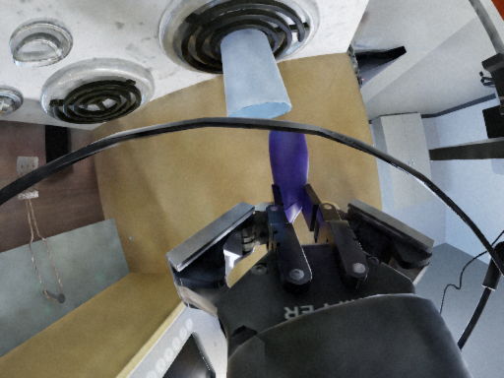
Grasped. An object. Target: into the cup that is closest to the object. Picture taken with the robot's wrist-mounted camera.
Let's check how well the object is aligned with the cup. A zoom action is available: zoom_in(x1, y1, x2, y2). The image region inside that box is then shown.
zoom_in(190, 70, 390, 270)
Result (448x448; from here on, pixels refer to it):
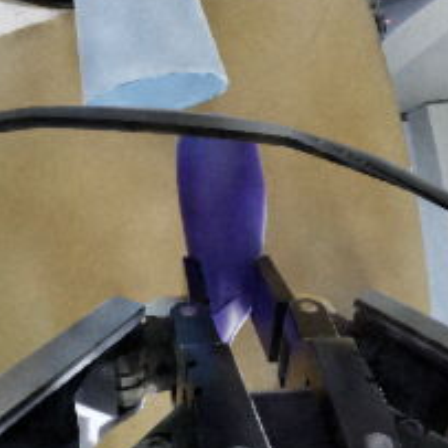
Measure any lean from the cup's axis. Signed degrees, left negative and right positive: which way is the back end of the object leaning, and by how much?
-6°
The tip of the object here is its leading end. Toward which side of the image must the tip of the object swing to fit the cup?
Left
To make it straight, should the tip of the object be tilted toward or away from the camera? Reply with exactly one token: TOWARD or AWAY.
TOWARD
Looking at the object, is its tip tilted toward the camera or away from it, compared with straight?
away
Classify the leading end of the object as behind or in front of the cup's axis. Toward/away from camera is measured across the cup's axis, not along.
Behind
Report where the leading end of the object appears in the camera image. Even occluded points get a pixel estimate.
[212, 114]
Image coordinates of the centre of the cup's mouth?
[156, 98]
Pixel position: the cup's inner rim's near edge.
[147, 78]
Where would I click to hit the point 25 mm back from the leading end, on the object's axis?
[219, 181]
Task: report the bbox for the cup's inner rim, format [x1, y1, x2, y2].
[88, 73, 225, 118]
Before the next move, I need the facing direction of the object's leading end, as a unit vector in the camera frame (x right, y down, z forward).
[-0.07, -1.00, -0.02]
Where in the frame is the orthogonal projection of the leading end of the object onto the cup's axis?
[159, 112]
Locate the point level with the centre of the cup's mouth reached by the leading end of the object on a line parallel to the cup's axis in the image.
[209, 101]
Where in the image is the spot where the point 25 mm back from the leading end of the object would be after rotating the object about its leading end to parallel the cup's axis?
[226, 180]
